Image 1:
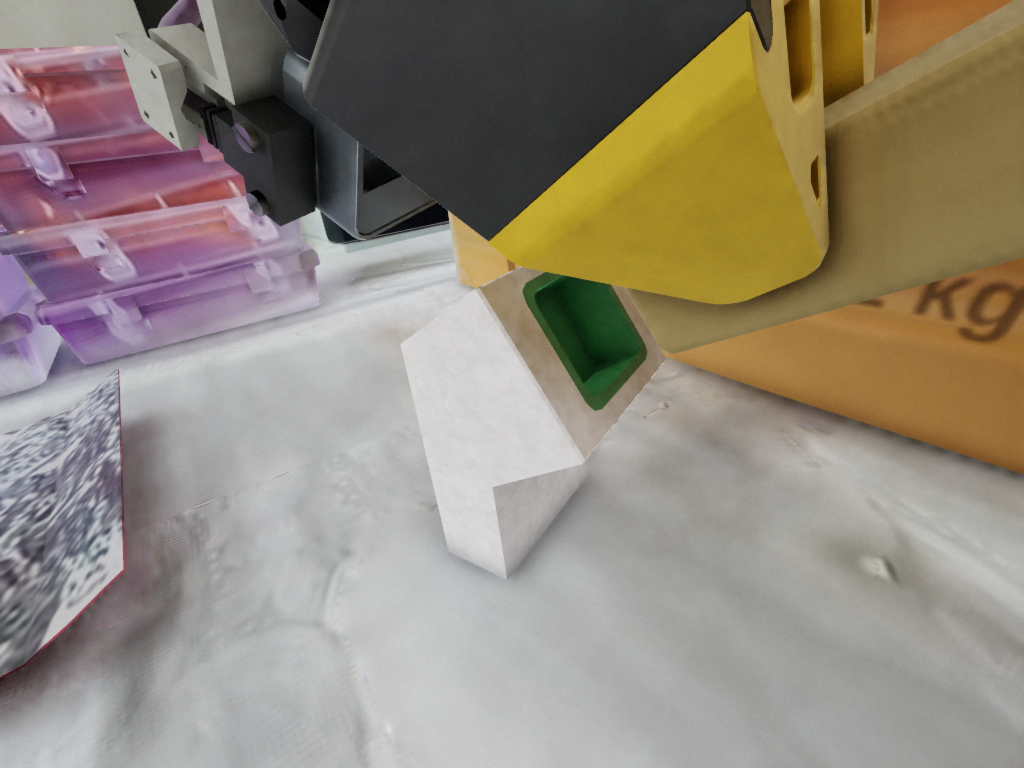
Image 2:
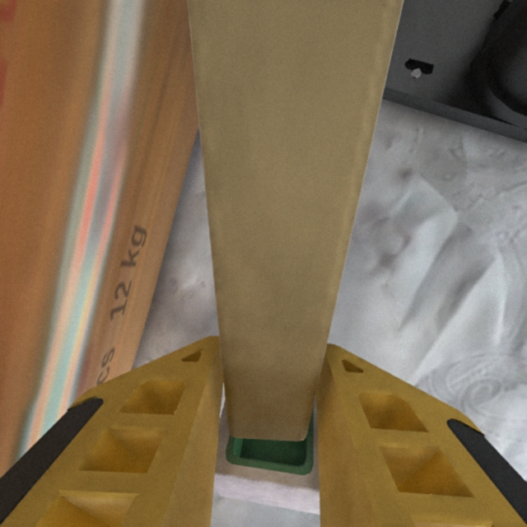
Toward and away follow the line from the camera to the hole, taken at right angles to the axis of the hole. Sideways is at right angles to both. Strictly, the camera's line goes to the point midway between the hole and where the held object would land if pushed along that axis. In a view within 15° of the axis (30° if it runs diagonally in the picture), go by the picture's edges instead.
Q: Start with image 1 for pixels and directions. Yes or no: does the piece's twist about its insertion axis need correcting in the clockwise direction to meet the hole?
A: Yes
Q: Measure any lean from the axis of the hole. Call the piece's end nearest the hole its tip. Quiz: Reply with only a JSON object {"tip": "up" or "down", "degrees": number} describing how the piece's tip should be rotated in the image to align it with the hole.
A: {"tip": "down", "degrees": 5}
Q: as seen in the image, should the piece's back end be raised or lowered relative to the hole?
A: it should be raised.
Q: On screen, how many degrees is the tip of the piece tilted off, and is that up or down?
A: 5°, up
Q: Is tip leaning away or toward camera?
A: away
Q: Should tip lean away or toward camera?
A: toward
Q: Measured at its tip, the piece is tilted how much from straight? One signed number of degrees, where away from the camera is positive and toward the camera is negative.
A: +7°
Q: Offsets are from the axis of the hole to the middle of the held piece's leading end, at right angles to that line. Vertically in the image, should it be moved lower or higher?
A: Lower
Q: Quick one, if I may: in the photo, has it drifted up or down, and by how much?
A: Up, 2.2 mm
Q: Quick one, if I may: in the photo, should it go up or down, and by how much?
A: Down, 2.2 mm
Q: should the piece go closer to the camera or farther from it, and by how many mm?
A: farther from the camera, 0.6 mm
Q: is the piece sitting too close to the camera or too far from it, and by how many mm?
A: too close to the camera, 0.6 mm
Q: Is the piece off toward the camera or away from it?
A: toward
